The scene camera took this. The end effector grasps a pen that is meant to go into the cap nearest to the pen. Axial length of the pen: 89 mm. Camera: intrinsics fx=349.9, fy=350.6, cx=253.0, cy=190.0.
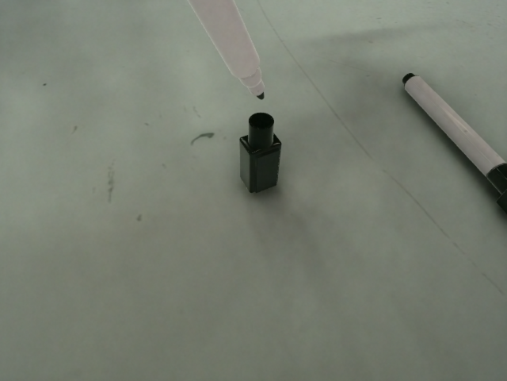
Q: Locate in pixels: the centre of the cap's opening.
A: (261, 120)
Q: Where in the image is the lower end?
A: (261, 97)
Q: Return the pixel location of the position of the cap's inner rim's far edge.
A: (261, 113)
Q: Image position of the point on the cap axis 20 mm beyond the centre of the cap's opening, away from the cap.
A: (263, 71)
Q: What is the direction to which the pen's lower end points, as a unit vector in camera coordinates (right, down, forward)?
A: [0.29, 0.28, 0.91]
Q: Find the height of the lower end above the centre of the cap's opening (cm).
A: 0.99
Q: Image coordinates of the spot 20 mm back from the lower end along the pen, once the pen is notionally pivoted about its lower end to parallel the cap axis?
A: (264, 40)
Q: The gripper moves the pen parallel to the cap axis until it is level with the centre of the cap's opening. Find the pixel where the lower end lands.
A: (260, 120)
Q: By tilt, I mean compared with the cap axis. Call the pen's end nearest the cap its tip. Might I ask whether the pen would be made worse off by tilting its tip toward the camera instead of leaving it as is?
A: No
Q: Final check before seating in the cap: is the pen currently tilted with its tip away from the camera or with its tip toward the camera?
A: It is tilted with its tip 21° away from the camera.
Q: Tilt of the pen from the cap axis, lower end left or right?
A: right
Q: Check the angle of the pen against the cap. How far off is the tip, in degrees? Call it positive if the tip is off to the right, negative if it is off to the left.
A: +17°
